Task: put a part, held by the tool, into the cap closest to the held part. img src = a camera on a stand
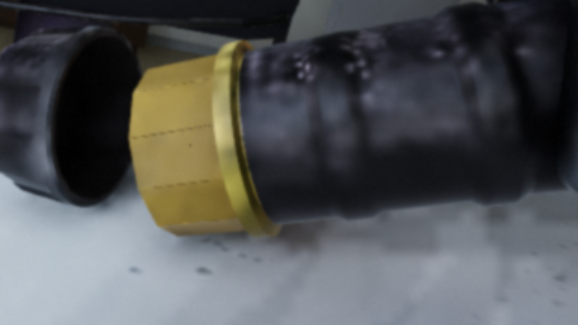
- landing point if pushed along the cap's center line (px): [101, 139]
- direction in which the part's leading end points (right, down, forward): [-0.93, 0.17, 0.32]
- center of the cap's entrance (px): [105, 117]
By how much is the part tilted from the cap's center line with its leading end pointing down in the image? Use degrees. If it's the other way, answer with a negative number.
15
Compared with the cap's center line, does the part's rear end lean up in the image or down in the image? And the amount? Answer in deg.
15° up
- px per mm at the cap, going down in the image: 3.4
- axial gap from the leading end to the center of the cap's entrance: 22 mm
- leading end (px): [171, 149]
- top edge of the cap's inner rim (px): [117, 37]
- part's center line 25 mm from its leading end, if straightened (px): [260, 161]
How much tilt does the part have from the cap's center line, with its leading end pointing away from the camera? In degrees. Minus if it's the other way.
3
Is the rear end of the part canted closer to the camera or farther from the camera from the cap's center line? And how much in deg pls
3° closer
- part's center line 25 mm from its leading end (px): [258, 136]
